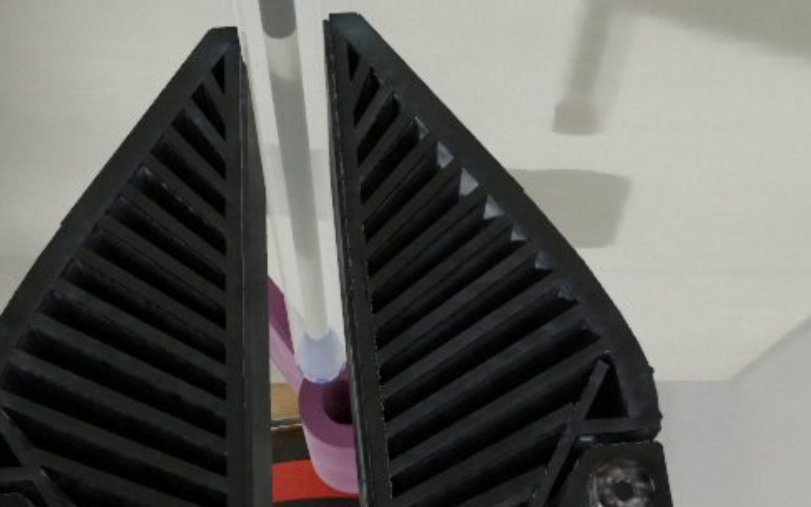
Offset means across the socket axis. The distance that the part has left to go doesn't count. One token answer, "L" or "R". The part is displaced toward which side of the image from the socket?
L

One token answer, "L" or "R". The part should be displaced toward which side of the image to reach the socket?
R
